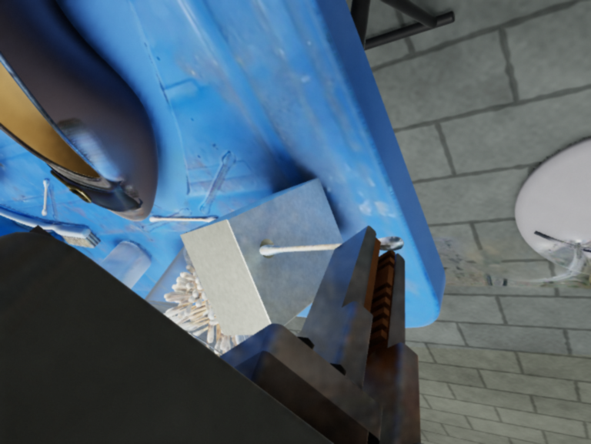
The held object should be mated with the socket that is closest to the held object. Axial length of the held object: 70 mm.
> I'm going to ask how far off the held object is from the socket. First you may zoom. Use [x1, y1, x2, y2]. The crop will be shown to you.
[250, 200, 350, 300]
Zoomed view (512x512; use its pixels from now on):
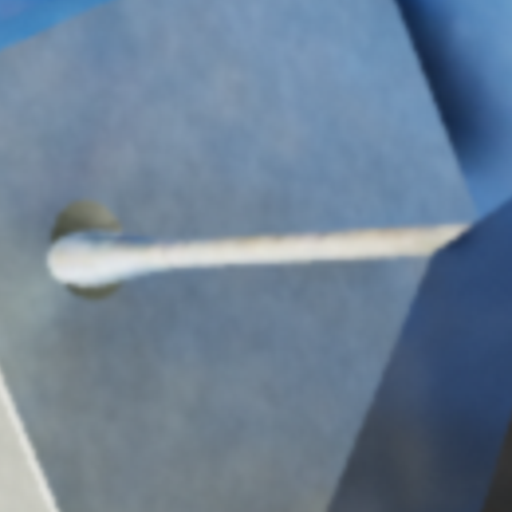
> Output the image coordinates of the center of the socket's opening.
[90, 249]
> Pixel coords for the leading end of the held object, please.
[57, 259]
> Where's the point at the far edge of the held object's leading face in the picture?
[75, 255]
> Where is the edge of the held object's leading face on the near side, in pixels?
[39, 263]
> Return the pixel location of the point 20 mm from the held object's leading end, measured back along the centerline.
[217, 251]
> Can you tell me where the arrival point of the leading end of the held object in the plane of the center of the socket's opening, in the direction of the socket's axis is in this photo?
[47, 262]
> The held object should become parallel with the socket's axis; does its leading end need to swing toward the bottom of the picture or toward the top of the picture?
down
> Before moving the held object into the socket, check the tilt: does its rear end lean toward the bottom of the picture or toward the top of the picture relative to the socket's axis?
down
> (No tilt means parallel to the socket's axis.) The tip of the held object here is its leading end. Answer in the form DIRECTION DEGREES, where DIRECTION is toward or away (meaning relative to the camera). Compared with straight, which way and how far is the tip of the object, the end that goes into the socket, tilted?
away 4
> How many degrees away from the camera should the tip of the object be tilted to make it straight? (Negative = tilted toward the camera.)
-4°
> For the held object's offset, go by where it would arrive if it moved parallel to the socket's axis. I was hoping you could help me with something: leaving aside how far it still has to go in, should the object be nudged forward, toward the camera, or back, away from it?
back
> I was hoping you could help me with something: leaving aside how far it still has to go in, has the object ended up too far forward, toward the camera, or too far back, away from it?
forward
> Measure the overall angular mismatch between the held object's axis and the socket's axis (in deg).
7
